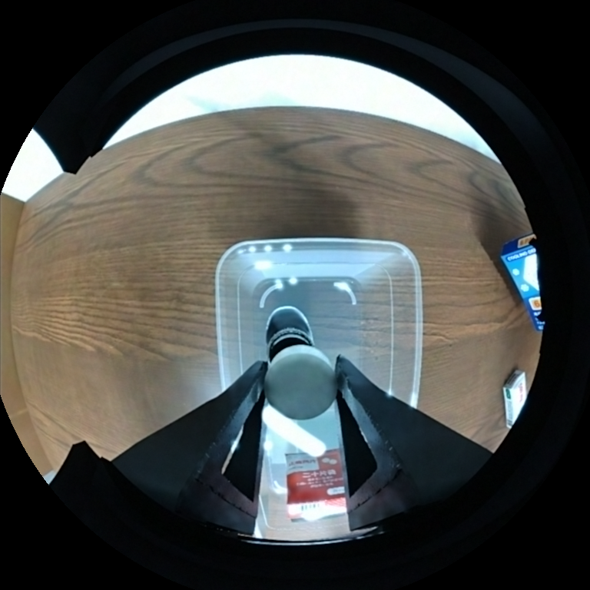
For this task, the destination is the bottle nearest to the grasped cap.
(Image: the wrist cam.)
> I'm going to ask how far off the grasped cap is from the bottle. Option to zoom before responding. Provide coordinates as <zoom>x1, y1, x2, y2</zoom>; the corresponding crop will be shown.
<zoom>260, 320, 370, 430</zoom>
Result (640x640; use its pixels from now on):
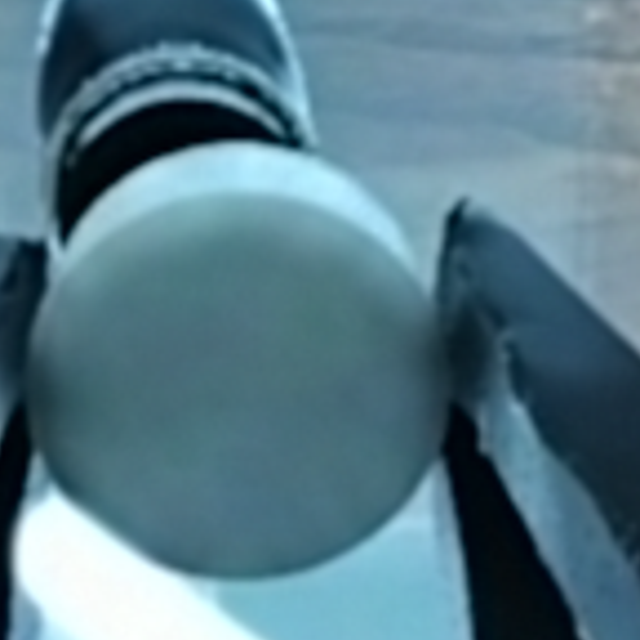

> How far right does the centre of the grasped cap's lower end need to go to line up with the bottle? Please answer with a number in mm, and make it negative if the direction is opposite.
-2.7

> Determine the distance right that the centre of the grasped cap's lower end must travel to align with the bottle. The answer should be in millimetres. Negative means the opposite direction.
-2.7

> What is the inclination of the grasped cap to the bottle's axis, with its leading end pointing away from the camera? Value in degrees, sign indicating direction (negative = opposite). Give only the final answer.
1.5

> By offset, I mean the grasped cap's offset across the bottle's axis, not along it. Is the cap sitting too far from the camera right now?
Yes

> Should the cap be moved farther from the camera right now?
No

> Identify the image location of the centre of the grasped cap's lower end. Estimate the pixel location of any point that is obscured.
[238, 329]

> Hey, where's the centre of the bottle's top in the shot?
[186, 225]

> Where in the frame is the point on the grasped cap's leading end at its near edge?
[205, 146]

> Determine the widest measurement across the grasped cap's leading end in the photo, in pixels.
379

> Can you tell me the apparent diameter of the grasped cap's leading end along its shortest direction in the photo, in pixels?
351

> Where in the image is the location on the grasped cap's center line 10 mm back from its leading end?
[238, 374]

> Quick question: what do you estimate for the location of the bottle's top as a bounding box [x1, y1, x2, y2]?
[55, 97, 316, 347]

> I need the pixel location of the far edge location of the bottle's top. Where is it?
[209, 346]

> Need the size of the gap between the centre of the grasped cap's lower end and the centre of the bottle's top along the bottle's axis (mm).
20.6

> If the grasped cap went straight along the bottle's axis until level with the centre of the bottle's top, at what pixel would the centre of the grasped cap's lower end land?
[221, 255]
